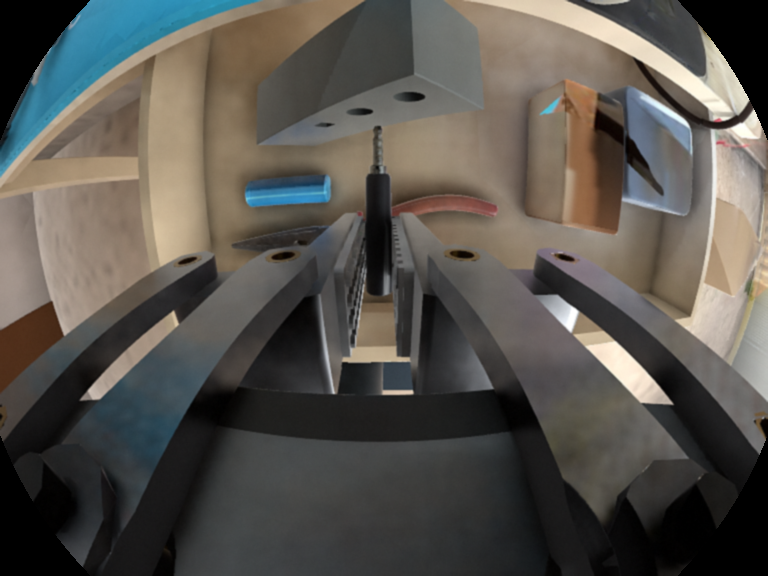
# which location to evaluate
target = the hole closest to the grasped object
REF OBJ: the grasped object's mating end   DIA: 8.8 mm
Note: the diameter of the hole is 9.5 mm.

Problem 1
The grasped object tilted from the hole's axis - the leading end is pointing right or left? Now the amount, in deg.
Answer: 0°

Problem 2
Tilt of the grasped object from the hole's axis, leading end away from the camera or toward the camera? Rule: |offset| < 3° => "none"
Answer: toward

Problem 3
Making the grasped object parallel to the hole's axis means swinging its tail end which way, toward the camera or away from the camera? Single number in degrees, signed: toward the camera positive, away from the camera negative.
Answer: 4
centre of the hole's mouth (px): (359, 111)
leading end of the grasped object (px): (377, 125)
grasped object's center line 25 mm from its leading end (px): (378, 195)
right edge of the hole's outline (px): (373, 111)
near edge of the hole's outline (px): (359, 108)
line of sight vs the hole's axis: 74°
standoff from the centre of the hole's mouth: 0.6 cm
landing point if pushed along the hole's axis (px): (377, 110)
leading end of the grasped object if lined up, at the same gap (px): (359, 127)
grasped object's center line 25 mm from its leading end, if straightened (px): (378, 195)
